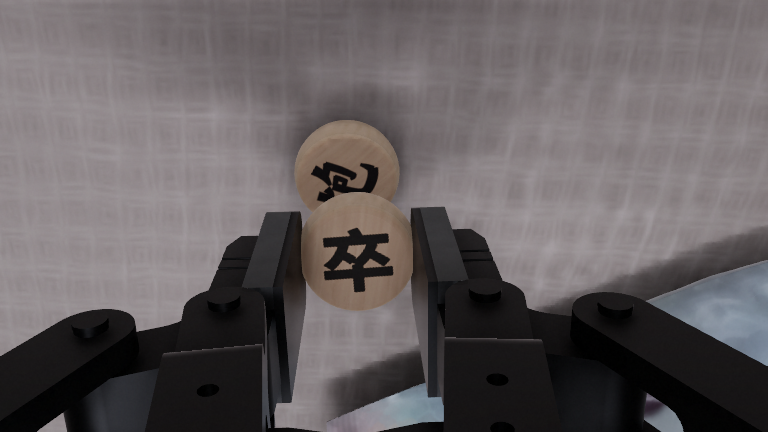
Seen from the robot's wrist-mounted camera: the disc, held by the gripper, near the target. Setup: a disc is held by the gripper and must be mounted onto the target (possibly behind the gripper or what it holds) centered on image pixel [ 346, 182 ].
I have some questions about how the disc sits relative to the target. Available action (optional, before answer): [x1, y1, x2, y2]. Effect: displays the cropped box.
[290, 30, 540, 280]
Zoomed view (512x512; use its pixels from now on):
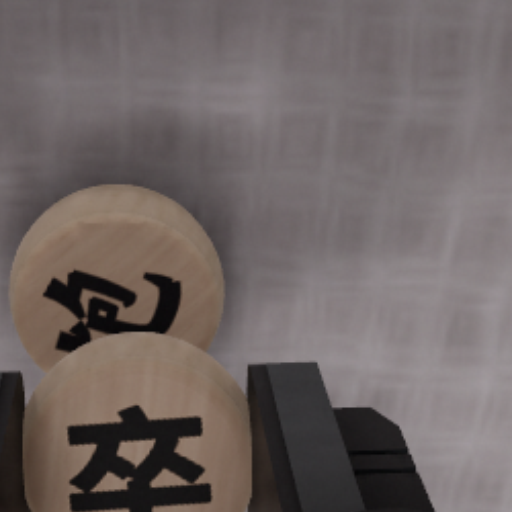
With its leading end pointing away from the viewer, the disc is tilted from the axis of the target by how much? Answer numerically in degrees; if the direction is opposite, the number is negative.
+10
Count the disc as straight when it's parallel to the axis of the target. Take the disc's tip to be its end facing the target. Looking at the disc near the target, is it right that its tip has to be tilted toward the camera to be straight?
Yes
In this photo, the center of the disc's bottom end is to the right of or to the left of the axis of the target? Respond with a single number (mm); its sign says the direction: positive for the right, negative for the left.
+3.0
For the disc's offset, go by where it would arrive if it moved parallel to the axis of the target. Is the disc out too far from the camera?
Yes
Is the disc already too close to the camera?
No
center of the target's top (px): (115,313)
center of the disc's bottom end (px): (138,434)
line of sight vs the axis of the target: 26 deg
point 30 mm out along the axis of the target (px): (108,450)
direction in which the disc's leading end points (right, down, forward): [-0.03, -0.31, 0.95]
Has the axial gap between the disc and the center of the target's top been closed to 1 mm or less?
no
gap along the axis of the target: 16.0 mm
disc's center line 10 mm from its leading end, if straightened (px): (137,485)
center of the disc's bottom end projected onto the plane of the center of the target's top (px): (140,364)
